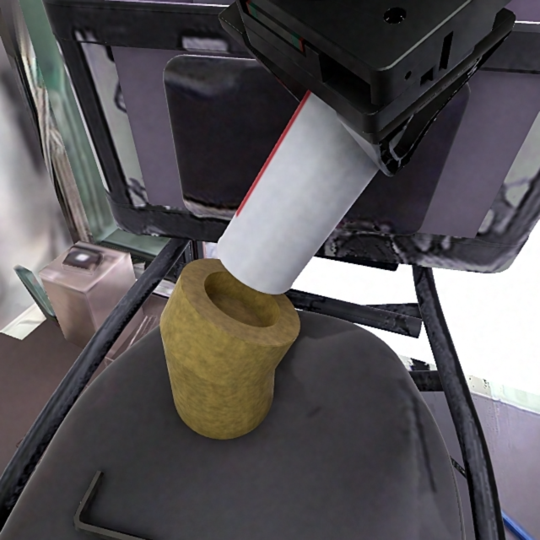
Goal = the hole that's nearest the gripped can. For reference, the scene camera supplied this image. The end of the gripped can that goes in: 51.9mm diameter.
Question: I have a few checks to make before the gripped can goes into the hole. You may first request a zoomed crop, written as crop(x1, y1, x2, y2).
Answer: crop(100, 90, 390, 380)
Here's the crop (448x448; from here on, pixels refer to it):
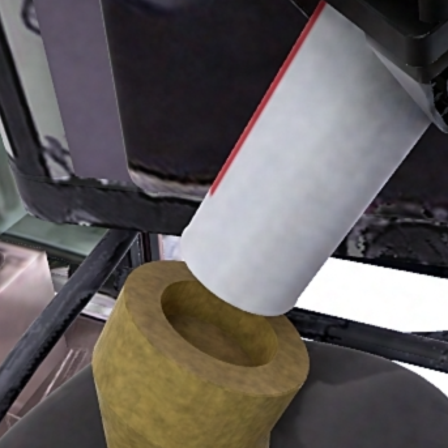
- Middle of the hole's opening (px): (221, 321)
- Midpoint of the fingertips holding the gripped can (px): (399, 73)
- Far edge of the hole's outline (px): (235, 294)
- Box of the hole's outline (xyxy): [161, 280, 278, 366]
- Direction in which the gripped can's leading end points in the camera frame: [-0.50, 0.72, 0.48]

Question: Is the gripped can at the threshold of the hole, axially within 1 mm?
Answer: No
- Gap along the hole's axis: 24.3 mm
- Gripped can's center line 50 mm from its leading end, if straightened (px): (301, 158)
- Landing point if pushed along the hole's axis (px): (212, 315)

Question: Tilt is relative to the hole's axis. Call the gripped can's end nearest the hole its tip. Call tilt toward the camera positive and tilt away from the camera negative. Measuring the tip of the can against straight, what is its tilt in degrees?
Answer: -4°

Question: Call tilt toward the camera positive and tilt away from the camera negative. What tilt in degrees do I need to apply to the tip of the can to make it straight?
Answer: +4°

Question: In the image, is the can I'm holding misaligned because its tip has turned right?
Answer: No

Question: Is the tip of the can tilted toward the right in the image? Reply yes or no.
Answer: no
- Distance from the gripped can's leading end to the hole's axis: 4.1 mm
